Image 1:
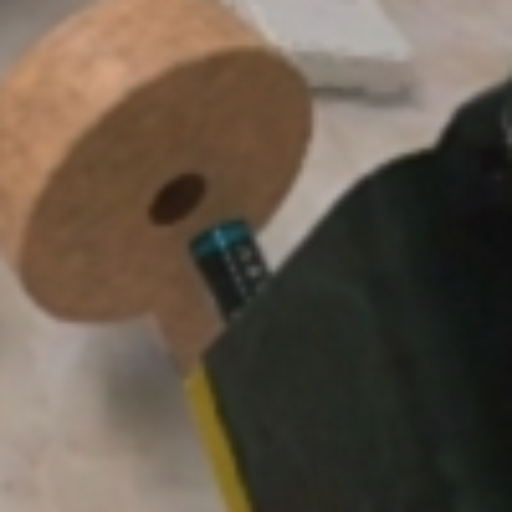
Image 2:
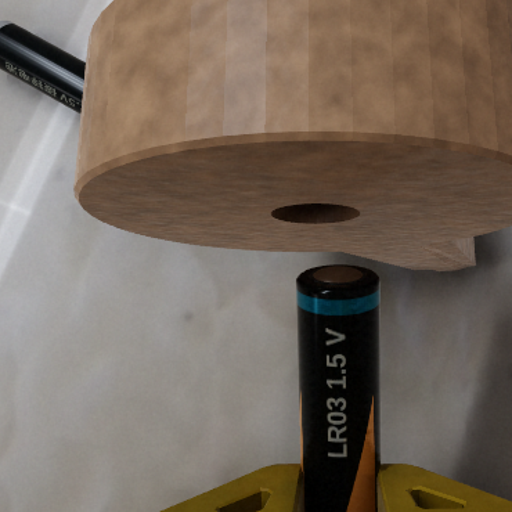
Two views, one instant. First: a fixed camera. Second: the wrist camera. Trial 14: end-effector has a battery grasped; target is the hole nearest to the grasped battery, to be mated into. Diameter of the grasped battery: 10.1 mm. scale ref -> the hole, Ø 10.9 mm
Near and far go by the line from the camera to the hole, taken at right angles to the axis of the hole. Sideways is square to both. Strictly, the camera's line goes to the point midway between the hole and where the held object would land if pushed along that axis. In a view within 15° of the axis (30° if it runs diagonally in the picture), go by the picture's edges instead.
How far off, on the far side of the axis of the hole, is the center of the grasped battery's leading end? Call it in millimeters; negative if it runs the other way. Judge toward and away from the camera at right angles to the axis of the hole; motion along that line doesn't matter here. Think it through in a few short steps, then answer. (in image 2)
Image 2: leading end at [337, 272], hole at [315, 214]
Image 1: leading end at [215, 229], hole at [178, 199]
Let g be the gap along the axis, d the offset away from image 2's camera, and s the offset to the right in image 2
s ≈ 2.6 mm
In image 2 it looks 7.0 mm out along the axis: 0.97 g + 0.22 d = 7.0
In image 1 it looks 1.2 mm across the axis (right is positive): -0.7 d + 0.72 s = 1.2
Solving: g = 7.0 mm, d = 1.0 mm
So: +1.0
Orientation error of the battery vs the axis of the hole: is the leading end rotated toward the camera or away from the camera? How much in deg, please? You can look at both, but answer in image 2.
26° toward
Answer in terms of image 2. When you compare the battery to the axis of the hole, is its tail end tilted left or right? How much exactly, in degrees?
0°
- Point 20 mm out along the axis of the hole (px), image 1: [255, 285]
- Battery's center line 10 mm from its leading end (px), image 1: [242, 287]
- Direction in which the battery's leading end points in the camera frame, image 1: [-0.41, -0.87, 0.26]
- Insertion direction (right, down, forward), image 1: [-0.59, -0.59, 0.55]
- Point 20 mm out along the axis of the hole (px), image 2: [316, 386]
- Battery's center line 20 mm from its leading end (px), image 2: [340, 426]
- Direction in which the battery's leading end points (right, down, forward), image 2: [-0.02, -0.99, -0.17]
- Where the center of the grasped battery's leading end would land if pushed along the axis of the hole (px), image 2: [337, 215]
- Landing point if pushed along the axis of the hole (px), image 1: [189, 200]
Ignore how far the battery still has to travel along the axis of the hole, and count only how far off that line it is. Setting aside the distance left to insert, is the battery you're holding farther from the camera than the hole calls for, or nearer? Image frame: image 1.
Farther
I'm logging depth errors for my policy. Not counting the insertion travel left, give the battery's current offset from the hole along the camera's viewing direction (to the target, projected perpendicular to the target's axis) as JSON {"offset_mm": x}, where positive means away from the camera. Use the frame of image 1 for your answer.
{"offset_mm": 2.5}
